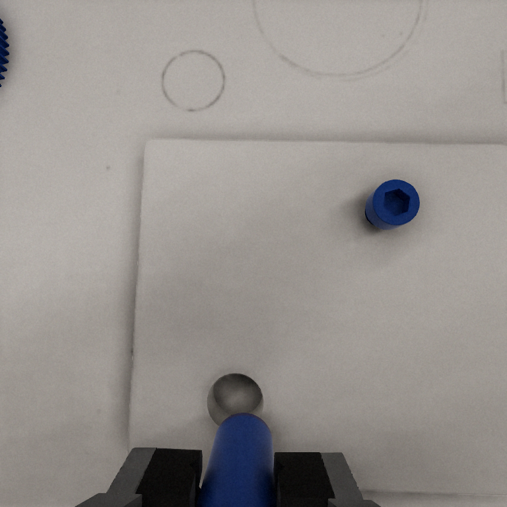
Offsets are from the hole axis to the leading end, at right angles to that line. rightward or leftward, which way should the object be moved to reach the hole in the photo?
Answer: leftward
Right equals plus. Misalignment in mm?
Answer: 4.3 mm
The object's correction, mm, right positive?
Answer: -4.3 mm
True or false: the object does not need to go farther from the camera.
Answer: True
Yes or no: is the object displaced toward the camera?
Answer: No
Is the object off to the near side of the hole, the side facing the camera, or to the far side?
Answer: far
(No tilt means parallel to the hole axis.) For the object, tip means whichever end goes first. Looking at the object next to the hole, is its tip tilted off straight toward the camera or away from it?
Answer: Its tip is tilted off toward the camera.
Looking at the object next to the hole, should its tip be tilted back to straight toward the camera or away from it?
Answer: Its tip should be tilted back away from the camera.
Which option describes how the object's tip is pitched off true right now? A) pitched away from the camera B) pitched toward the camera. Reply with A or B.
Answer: B
